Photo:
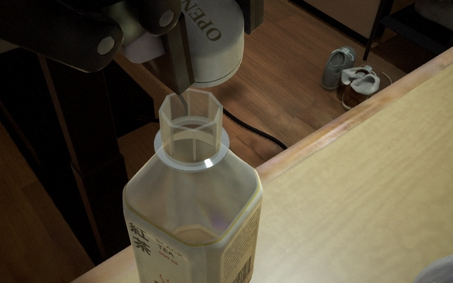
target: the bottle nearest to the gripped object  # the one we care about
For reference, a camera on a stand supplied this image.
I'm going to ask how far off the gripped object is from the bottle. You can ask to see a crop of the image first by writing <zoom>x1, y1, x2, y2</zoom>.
<zoom>110, 0, 340, 230</zoom>
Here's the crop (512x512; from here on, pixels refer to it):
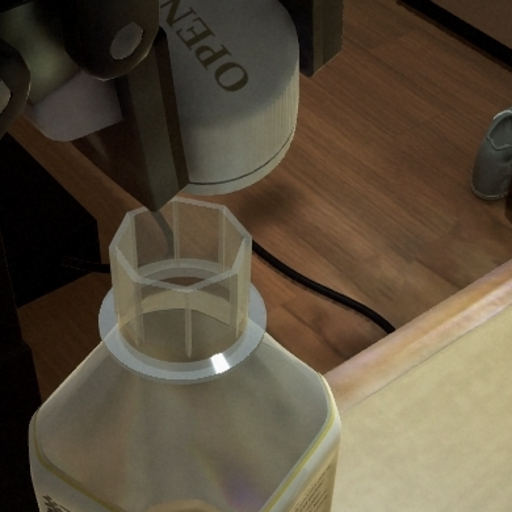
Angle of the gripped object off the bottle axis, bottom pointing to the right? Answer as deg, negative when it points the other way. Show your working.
Bottom at (206, 116)
20 mm back along its center line: (202, 46)
If it were straight, that would be at (206, 11)
The difference has a component of 4.8 px to the left
At about 6.41 px/mm, that's 4.8 / 6.41 = 0.7 mm
Its upper end leans asin(0.7 / 20) = 2° that way, so its bottom points to the right
=> 2
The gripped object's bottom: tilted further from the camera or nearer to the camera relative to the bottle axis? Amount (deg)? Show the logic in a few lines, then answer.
If it were straight, the gripped object would be seen about 54° from end-on
It's seen about 32° from end-on
Its upper end leans 54 - 32 = 22° nearer to the camera, so its bottom points further from the camera
=> Further, 22 deg
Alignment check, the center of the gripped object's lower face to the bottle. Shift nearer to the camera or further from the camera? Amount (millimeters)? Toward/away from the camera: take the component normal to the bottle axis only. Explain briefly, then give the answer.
Bottom at (206, 116), bottle at (181, 241)
Gap along the axis ≈ 21.0 mm
Pushed straight on, it lands at (207, 208)
Its miss has a component of 32.5 px further from the camera
Scale that way ≈ 3.62 px/mm
Offset = 32.5 / 3.62 = 9.0 mm
=> Nearer, 9.0 mm
